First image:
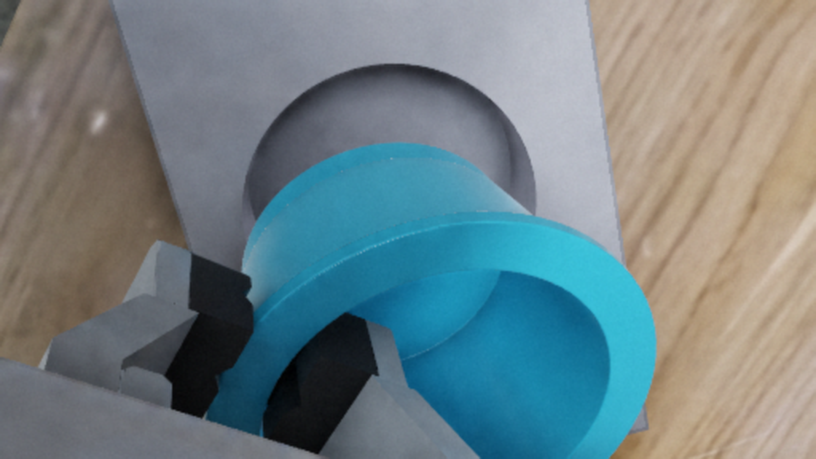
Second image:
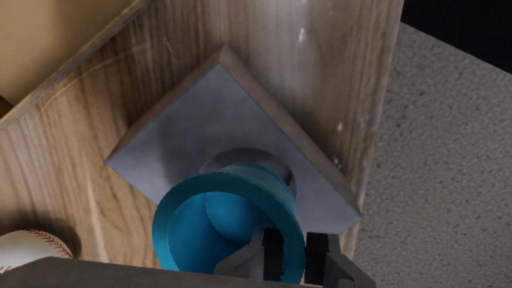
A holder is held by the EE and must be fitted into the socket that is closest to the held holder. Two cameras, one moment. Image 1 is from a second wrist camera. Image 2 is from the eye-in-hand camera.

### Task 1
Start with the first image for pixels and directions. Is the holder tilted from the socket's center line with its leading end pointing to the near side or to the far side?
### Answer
Near side
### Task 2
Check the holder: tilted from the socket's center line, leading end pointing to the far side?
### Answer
No
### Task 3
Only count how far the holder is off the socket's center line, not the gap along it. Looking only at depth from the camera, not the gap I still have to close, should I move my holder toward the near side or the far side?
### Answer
Toward the near side.
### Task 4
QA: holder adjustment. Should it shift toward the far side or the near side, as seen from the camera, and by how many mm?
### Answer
Near side, 2 mm
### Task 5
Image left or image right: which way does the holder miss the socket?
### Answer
Image left
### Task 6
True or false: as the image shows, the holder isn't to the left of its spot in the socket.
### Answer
False
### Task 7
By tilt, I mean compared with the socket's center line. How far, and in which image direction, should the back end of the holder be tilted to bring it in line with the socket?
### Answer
4° to the left
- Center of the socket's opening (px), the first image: (392, 211)
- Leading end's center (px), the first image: (380, 263)
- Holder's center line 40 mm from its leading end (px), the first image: (437, 406)
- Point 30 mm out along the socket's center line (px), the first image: (408, 261)
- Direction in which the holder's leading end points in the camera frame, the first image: [-0.26, -0.55, 0.79]
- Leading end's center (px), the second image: (248, 207)
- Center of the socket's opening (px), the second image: (245, 192)
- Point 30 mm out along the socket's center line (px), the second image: (244, 223)
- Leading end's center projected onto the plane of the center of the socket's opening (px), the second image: (249, 185)
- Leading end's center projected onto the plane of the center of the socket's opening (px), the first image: (371, 227)
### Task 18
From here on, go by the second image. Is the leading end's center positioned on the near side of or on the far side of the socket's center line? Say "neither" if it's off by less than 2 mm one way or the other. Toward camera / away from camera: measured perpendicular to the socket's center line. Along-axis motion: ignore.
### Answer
Near side
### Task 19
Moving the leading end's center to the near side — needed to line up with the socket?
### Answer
No
